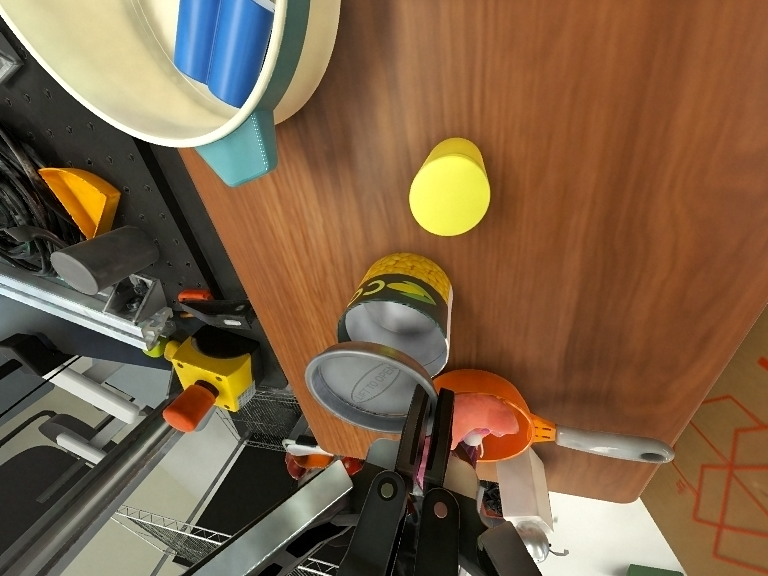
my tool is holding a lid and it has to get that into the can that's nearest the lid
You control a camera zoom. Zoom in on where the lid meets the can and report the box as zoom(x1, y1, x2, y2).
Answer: zoom(270, 250, 490, 470)
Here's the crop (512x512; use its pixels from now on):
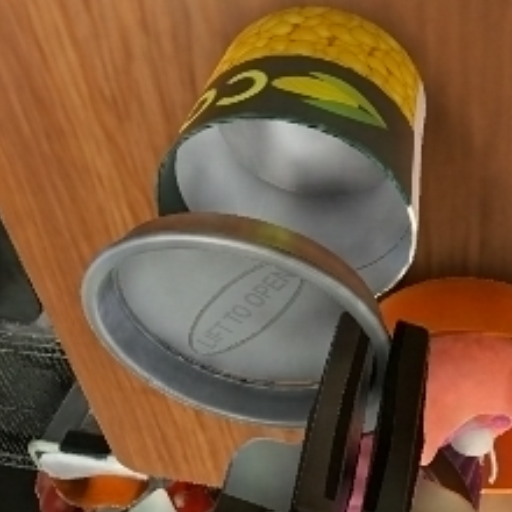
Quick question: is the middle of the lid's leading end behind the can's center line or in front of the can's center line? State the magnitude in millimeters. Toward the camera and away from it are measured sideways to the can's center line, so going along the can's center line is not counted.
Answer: behind, 1.1 mm
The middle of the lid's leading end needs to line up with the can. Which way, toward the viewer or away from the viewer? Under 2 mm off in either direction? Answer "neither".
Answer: neither
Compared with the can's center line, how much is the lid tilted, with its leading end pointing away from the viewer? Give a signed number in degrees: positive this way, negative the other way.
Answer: -6
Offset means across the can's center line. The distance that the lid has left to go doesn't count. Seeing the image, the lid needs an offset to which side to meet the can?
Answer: The right
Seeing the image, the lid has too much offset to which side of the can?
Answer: The left
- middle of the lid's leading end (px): (243, 304)
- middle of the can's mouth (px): (280, 223)
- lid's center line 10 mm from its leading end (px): (230, 346)
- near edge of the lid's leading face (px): (269, 220)
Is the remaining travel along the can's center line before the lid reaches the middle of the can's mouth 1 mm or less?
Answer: no
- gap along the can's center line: 24.8 mm
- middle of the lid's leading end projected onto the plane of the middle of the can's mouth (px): (269, 223)
